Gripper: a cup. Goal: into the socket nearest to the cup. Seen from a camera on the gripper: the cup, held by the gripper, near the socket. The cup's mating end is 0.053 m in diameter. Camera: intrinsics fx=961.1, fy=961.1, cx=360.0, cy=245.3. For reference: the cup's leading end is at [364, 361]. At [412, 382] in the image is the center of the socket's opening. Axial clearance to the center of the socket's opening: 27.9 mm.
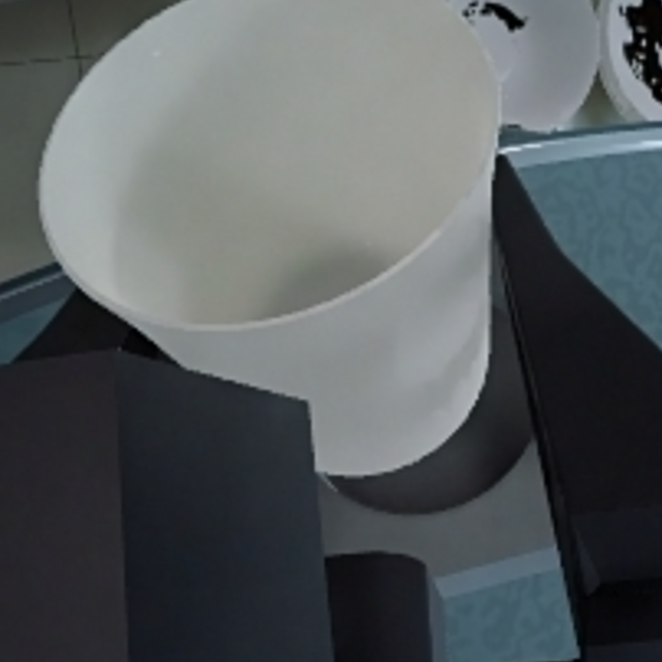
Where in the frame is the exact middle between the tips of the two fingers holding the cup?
[318, 208]
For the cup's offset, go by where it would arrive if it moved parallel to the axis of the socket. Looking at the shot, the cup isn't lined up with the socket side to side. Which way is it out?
Left
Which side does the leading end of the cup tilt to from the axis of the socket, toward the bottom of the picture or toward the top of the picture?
down
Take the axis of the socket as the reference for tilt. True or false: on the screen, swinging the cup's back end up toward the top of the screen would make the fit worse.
True
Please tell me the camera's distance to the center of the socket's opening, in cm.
22.1 cm
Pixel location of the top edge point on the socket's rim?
[409, 264]
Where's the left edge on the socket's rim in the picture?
[287, 390]
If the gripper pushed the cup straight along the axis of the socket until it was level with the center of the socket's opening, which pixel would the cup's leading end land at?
[390, 399]
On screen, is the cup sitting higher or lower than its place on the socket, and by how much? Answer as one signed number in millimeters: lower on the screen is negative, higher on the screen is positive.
-4 mm
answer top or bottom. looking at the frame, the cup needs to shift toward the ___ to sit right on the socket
top
